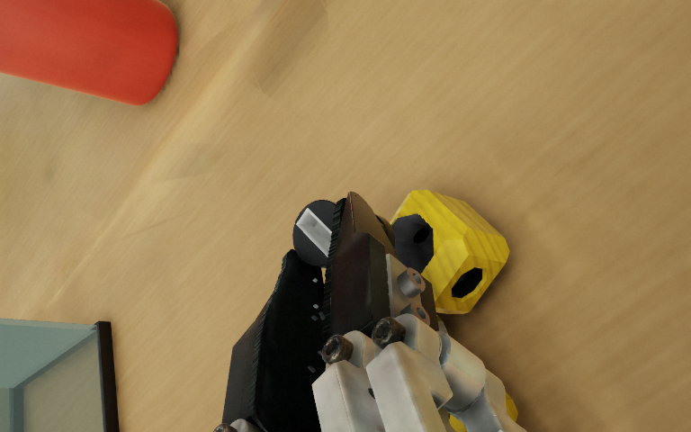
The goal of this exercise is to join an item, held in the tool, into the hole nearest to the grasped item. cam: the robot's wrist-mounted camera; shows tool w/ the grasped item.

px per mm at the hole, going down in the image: 3.6
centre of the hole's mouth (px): (407,246)

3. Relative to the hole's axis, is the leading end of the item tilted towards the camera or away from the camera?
away

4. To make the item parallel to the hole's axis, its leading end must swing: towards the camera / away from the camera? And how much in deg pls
towards, 10°
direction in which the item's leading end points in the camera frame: [0.57, 0.15, 0.81]
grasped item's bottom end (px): (372,244)
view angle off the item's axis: 33°

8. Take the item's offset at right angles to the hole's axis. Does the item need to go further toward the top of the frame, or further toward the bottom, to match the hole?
Further toward the top

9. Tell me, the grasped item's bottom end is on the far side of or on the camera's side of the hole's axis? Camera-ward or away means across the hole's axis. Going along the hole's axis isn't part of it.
far side

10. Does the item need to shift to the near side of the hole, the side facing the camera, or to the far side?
near
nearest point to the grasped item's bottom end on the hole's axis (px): (390,242)
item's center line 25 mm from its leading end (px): (319,233)
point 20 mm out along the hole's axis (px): (358,235)
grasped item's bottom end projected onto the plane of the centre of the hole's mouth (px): (389,248)
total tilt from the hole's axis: 10°
